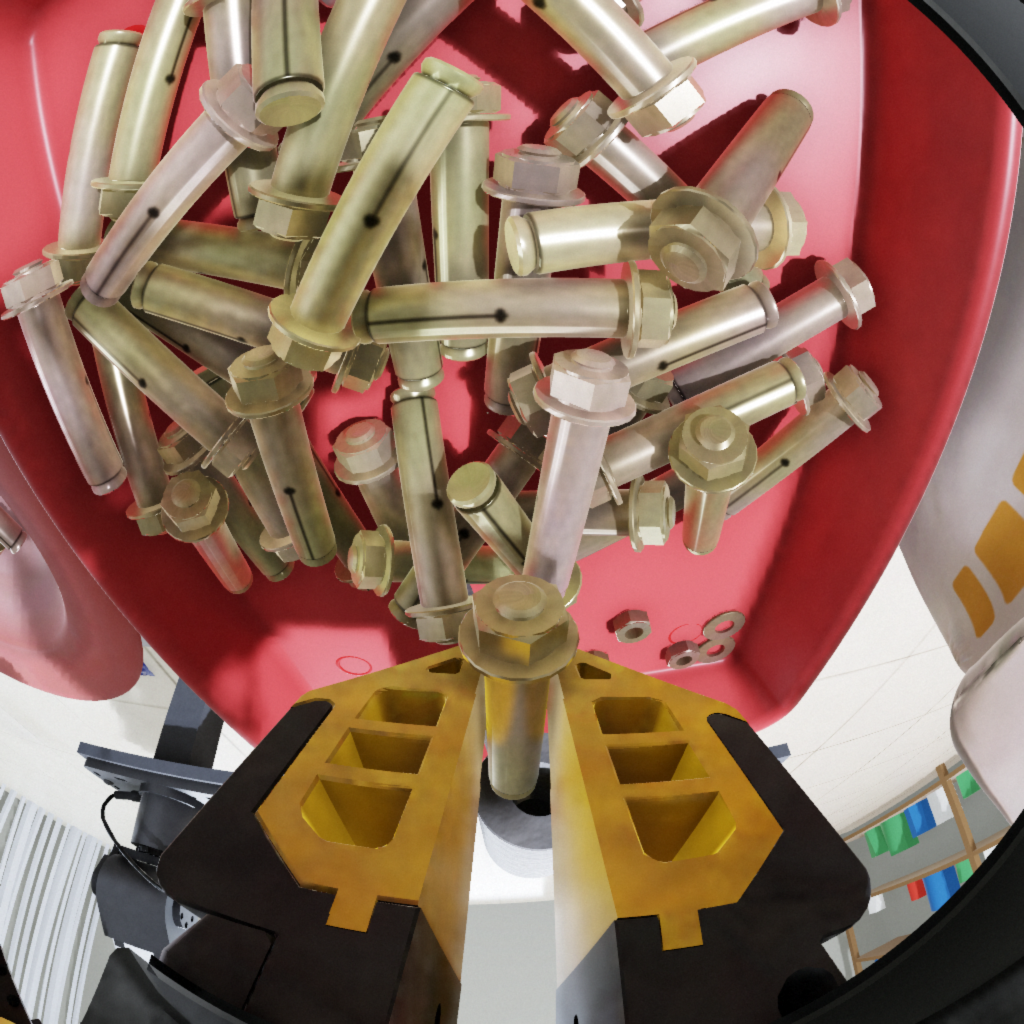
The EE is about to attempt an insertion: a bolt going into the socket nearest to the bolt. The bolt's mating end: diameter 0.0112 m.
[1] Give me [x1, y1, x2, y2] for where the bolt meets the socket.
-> [430, 690, 620, 880]
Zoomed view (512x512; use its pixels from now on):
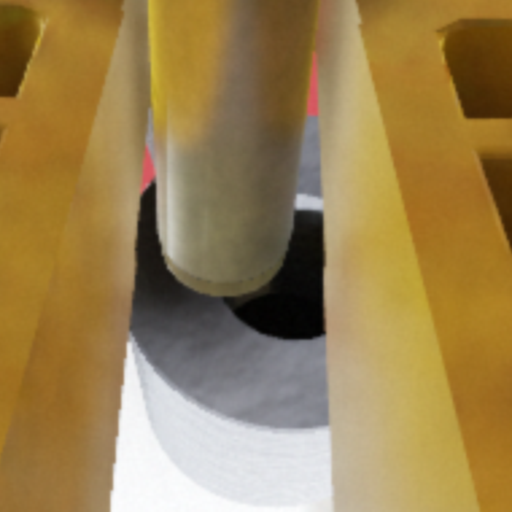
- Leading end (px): [224, 244]
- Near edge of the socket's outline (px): [289, 340]
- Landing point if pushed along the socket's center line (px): [223, 280]
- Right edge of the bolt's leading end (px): [287, 249]
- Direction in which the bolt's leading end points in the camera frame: [-0.01, 0.84, 0.55]
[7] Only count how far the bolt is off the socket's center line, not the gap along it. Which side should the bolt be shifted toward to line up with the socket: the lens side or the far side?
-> the far side
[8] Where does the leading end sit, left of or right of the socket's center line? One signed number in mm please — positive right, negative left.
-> -6.5
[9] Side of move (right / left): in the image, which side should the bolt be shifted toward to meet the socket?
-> Right
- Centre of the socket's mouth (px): [295, 266]
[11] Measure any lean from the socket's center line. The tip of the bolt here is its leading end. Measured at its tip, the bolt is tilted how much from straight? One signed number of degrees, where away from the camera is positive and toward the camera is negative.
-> -7.6°
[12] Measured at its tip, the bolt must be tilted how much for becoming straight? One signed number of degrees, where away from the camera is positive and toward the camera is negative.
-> +7.6°
